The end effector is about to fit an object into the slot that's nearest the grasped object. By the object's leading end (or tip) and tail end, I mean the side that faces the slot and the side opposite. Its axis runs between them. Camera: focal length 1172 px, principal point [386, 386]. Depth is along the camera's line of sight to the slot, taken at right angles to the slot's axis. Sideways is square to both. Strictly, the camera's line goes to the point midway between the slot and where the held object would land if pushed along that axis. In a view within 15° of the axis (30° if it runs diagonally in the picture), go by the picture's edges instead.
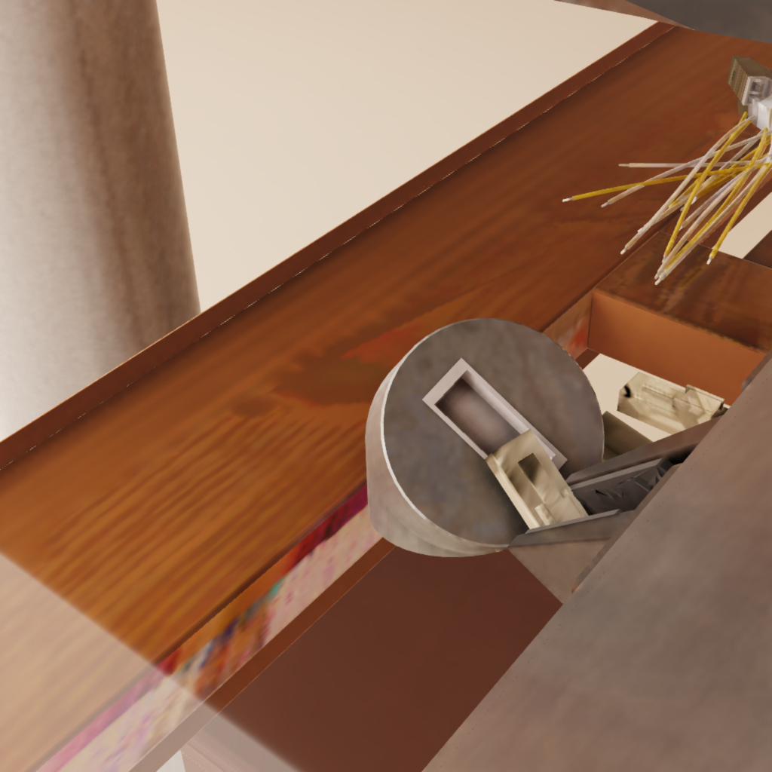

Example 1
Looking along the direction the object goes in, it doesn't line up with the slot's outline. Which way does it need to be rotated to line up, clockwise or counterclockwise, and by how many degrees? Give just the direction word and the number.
counterclockwise 15.5

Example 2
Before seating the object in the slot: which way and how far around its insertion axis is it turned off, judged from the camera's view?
clockwise 15.5°

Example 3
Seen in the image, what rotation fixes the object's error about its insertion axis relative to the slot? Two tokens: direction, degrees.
anticlockwise 15.5

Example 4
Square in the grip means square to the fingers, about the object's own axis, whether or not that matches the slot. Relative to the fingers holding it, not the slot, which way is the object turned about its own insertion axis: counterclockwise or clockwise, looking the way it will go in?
Clockwise

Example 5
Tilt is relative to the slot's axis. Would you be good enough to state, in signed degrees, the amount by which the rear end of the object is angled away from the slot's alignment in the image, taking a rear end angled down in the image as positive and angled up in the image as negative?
-4.7°

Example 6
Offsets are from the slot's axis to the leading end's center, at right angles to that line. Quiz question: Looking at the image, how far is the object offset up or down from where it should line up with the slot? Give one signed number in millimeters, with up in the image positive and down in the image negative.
-18.6 mm

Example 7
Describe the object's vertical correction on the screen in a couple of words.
Move it up
